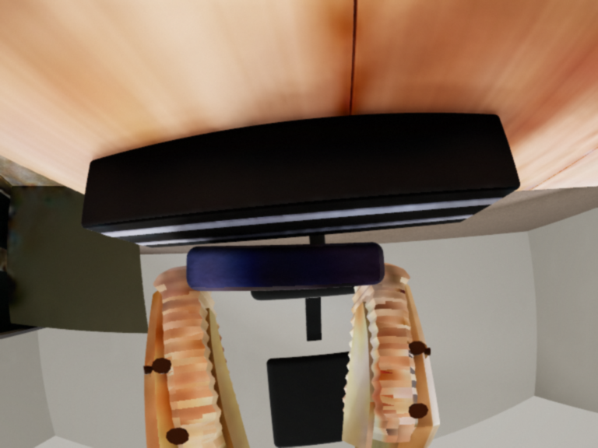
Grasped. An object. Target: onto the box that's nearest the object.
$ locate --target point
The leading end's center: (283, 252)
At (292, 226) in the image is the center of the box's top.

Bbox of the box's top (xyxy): [79, 188, 523, 249]
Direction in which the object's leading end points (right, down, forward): [-0.04, -0.98, 0.22]
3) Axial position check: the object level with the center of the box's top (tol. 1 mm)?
No
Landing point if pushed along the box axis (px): (282, 239)
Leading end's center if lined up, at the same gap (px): (293, 241)
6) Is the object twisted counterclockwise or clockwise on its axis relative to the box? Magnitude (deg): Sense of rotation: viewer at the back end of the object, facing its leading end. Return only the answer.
12° clockwise
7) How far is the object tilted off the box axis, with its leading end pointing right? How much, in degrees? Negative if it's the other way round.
1
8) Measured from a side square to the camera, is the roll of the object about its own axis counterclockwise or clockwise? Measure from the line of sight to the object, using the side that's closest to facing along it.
Clockwise
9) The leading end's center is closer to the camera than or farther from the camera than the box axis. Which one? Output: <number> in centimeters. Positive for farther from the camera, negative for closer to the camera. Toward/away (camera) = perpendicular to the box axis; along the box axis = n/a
2.74
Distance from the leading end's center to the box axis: 2.78 cm
